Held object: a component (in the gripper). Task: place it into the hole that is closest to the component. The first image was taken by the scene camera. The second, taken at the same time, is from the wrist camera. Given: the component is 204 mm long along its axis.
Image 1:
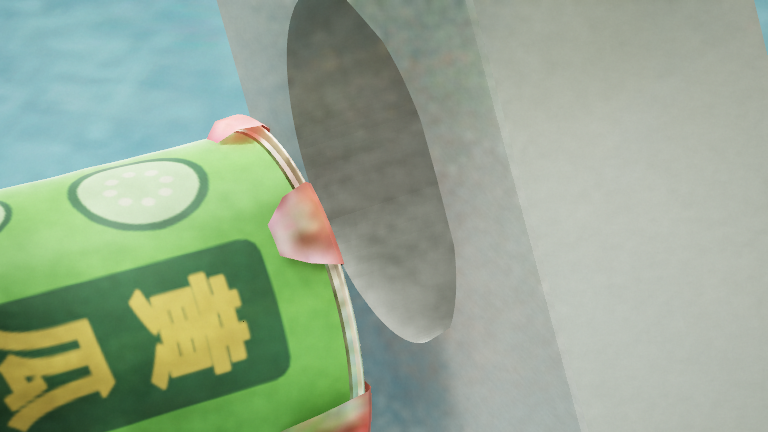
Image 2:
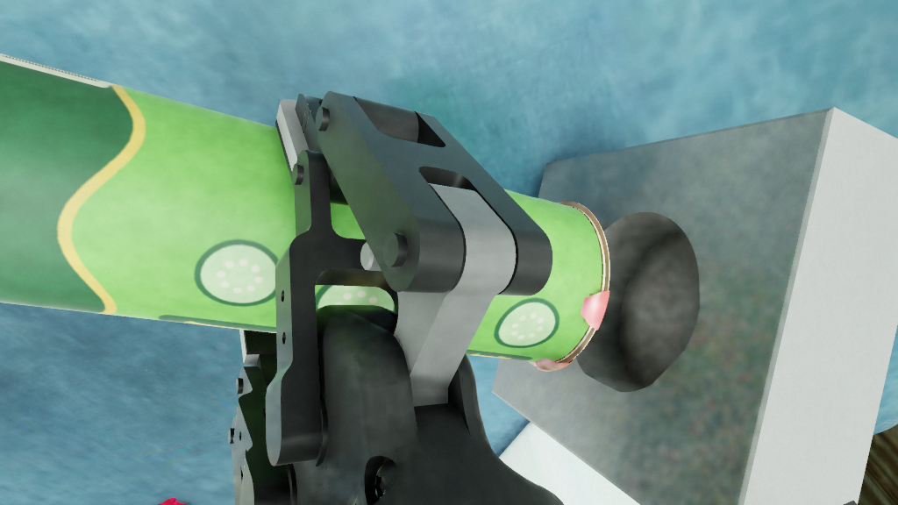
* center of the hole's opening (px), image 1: (365, 169)
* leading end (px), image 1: (288, 300)
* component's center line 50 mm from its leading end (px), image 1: (24, 376)
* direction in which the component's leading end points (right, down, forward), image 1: [0.89, -0.24, 0.39]
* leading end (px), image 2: (551, 286)
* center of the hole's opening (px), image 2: (624, 300)
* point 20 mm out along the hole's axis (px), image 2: (582, 290)
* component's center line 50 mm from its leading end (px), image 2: (441, 265)
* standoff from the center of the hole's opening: 21.9 mm
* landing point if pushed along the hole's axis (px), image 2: (594, 296)
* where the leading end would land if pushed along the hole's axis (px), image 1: (393, 263)

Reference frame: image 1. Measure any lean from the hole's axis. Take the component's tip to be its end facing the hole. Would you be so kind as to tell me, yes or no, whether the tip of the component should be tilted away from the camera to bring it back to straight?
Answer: No

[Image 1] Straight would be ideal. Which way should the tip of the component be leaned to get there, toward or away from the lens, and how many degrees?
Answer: Toward the lens, 3°

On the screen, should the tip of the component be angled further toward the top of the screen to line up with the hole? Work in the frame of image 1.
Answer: Yes

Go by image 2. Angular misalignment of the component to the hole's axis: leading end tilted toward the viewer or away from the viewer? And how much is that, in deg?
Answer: away, 3°

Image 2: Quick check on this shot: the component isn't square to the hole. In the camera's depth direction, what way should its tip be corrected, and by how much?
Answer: Toward the camera, 3°
